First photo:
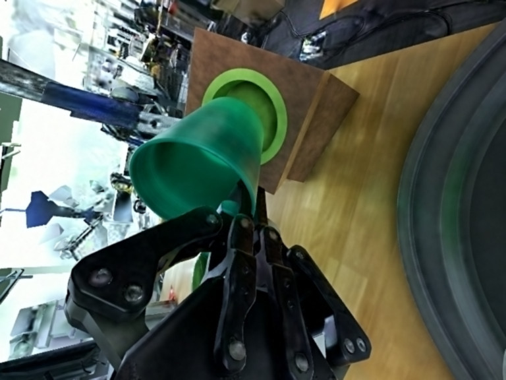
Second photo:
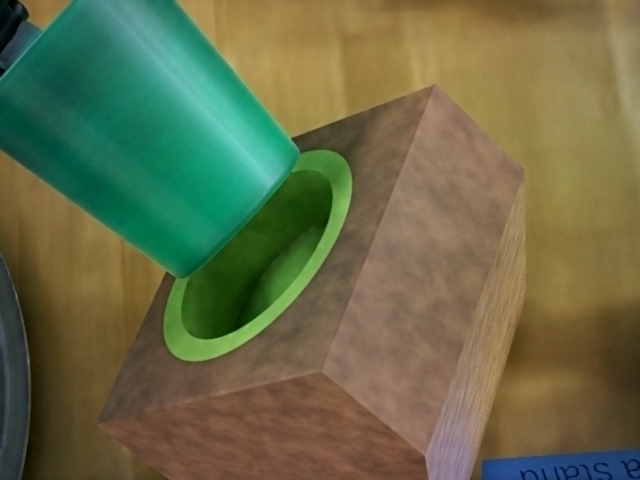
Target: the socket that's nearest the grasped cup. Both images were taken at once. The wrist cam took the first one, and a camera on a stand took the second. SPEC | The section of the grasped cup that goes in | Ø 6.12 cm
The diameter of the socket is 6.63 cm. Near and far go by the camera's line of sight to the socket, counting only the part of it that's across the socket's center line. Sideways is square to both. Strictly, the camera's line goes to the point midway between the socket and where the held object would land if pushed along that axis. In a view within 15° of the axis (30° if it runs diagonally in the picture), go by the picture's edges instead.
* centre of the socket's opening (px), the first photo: [240, 122]
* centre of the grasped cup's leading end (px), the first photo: [231, 129]
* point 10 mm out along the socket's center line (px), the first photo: [235, 123]
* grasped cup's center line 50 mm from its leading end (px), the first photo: [211, 164]
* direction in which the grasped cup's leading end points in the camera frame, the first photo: [0.21, -0.67, 0.72]
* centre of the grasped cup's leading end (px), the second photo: [242, 217]
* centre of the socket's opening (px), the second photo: [255, 253]
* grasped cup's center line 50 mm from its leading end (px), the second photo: [126, 108]
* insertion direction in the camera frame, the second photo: [0.67, 0.58, 0.45]
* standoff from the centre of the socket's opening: 11 mm
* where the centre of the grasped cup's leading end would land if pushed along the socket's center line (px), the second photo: [265, 237]
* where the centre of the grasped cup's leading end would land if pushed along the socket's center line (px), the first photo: [237, 127]
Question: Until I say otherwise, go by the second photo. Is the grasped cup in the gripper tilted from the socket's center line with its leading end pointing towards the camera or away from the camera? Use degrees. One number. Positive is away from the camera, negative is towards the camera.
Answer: -19.7
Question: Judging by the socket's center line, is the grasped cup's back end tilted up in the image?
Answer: yes
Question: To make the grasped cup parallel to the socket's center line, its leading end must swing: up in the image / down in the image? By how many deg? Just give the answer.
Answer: up, 2.9°
